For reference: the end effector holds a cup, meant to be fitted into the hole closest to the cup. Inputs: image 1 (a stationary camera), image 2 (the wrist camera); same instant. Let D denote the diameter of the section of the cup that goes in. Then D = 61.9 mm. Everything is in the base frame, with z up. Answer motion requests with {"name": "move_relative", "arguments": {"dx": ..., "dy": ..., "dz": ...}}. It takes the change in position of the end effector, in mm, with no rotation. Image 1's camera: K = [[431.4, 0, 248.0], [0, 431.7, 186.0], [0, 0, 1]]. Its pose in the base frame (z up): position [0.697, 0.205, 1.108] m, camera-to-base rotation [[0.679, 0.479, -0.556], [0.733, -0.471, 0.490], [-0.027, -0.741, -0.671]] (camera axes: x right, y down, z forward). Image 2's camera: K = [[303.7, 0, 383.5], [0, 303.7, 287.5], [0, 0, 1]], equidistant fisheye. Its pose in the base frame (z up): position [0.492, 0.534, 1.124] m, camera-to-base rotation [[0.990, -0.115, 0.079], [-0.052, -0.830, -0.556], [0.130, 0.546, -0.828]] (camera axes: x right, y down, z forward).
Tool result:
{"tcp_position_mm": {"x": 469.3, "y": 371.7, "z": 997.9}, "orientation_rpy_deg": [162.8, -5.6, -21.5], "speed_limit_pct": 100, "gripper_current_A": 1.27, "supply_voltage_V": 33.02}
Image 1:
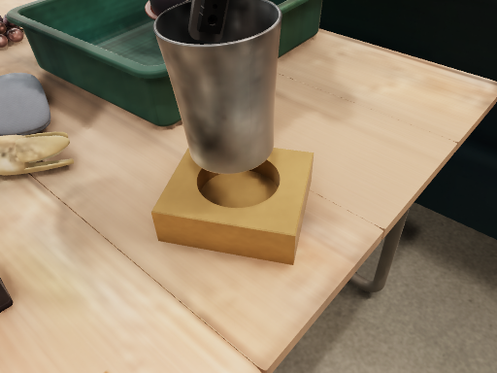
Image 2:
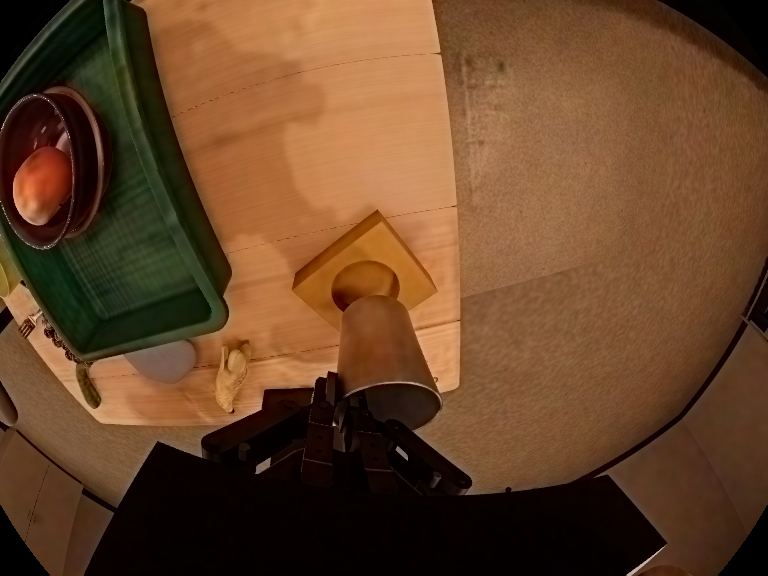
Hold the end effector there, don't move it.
{"name": "move_relative", "arguments": {"dx": 0.0, "dy": 0.0, "dz": 0.0}}
